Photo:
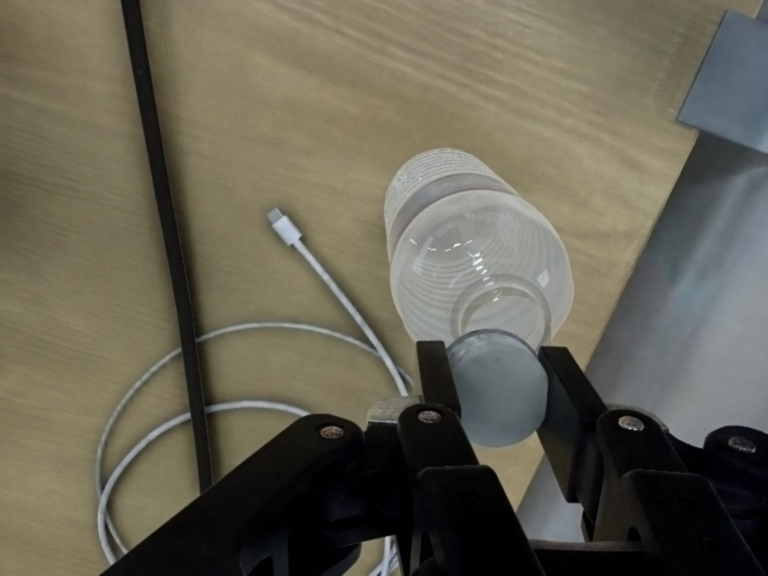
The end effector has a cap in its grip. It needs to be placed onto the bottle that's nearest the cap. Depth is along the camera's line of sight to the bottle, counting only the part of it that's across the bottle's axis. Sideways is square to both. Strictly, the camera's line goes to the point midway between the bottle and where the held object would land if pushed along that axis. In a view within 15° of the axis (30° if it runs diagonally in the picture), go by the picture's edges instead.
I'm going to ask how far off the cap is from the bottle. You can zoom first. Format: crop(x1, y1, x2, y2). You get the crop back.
crop(370, 250, 660, 540)
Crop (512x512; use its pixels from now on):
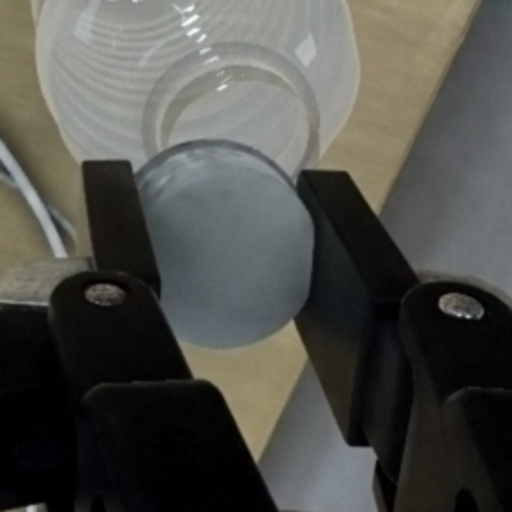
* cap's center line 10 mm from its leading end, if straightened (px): (220, 267)
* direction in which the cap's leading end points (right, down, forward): [-0.02, -0.15, 0.99]
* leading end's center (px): (208, 234)
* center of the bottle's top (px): (234, 135)
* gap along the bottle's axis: 29 mm
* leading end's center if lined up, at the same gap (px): (271, 211)
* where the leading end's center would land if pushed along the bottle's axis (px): (179, 156)
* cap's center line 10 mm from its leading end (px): (221, 255)
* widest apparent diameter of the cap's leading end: 197 px
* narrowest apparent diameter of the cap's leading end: 187 px
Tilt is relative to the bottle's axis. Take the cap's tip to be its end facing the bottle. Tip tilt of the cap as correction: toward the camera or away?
As correction, the tip should be tilted 9° toward the camera.
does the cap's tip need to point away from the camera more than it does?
no
